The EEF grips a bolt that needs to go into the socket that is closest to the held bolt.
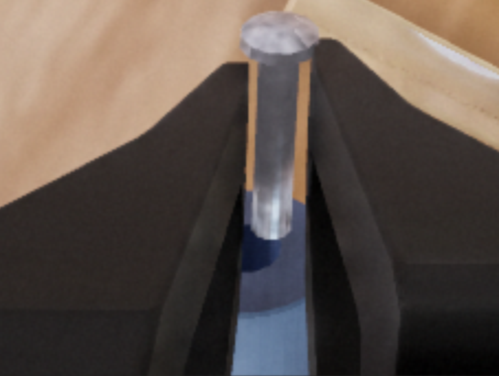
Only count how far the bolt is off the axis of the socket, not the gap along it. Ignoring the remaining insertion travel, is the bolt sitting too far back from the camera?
No.
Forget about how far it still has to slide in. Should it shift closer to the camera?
No
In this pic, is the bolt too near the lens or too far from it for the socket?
Too near
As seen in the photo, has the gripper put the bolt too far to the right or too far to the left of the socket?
It has put it too far to the right.
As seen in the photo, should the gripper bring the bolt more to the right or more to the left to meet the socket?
It should bring it more to the left.
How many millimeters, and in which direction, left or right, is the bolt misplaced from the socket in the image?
3.1 mm, right
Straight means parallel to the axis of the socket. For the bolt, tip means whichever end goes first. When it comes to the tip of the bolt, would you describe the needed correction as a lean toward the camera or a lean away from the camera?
Toward
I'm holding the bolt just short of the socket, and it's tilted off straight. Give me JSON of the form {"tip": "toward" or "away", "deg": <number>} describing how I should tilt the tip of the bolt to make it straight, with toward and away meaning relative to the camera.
{"tip": "toward", "deg": 2}
